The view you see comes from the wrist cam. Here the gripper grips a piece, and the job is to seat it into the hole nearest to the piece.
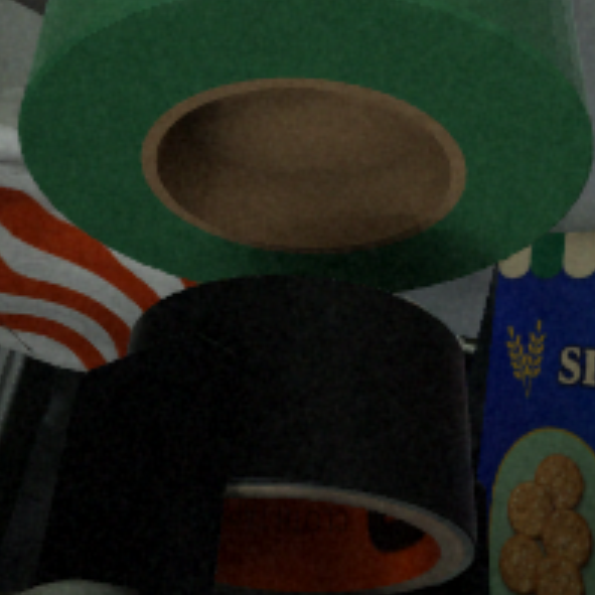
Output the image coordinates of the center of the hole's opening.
[303, 177]
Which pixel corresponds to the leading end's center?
[296, 358]
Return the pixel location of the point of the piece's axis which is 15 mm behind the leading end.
[291, 465]
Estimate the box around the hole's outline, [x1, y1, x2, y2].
[155, 87, 451, 247]
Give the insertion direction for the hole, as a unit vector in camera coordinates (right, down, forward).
[0.04, -0.81, 0.59]
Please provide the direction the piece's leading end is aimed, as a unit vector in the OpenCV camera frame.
[0.05, -0.76, 0.65]
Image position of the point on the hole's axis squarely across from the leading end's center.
[294, 366]
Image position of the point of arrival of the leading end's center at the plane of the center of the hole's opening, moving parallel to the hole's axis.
[305, 167]
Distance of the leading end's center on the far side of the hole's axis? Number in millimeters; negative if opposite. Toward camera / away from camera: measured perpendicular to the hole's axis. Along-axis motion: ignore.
-3.0
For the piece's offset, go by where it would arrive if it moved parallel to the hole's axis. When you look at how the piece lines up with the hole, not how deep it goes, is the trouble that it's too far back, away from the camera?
No
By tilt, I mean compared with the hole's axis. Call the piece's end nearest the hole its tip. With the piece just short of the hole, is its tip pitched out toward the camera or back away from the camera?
Back away from the camera
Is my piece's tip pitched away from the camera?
Yes.
